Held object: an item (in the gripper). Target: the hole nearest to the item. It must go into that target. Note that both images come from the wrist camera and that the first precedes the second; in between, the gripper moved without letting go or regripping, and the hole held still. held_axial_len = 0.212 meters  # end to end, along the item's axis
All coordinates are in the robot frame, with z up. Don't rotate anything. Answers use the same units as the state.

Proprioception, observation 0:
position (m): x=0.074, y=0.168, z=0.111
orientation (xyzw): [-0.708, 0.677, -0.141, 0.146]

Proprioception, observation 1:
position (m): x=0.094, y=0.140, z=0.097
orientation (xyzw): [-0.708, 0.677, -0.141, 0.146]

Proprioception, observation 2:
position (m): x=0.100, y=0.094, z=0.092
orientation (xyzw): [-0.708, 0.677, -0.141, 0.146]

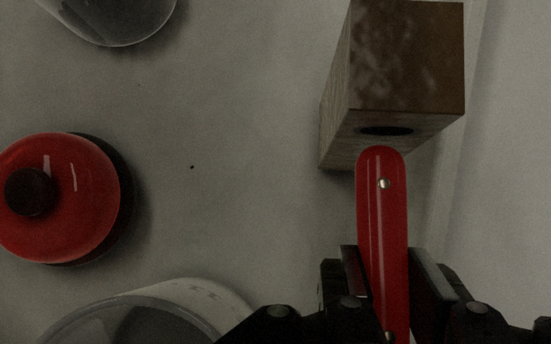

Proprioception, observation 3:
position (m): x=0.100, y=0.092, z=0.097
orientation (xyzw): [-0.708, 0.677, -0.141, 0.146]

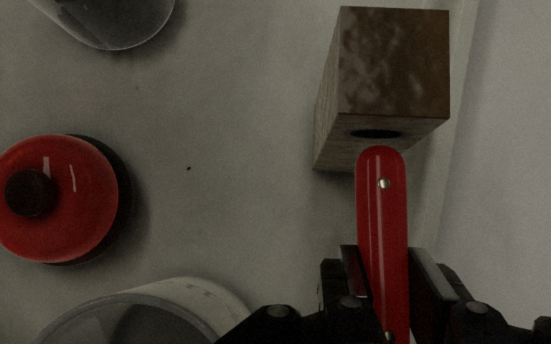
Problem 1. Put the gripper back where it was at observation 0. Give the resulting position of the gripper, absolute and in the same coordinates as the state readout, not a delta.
x=0.074, y=0.168, z=0.111
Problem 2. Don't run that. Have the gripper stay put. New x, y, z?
x=0.100, y=0.092, z=0.097
